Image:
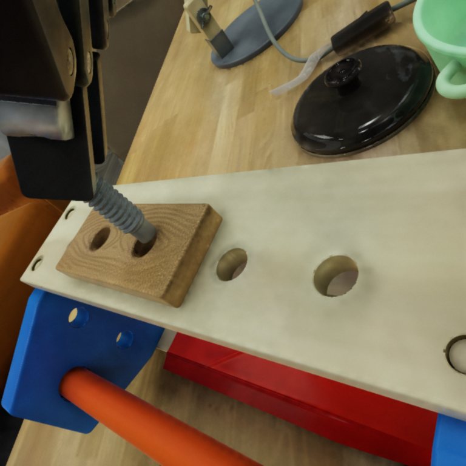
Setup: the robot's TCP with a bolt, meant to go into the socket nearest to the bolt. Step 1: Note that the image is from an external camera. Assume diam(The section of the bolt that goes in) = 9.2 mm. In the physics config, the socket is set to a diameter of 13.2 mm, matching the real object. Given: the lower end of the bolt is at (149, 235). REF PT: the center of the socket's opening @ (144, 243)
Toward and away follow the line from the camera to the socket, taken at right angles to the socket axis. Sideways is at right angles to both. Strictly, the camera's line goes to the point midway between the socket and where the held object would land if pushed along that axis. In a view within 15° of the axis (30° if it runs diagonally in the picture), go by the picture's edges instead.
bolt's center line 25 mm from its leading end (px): (102, 197)
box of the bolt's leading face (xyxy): [141, 227, 157, 244]
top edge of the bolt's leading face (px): (156, 227)
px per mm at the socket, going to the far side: 1.3
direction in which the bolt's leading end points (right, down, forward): [0.58, 0.57, 0.58]
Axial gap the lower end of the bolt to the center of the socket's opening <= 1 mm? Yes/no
yes
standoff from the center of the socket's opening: 0.7 mm
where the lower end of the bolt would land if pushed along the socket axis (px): (150, 236)
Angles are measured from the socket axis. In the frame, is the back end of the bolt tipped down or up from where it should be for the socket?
up
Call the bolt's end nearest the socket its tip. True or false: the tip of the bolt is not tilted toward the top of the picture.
True
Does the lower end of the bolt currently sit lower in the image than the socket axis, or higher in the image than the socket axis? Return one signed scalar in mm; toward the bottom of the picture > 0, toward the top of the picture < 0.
-3.8
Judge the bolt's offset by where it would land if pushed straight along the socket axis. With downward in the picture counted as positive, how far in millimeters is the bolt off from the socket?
-3.8 mm
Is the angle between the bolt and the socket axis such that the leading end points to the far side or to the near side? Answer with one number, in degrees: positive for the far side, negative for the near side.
-4
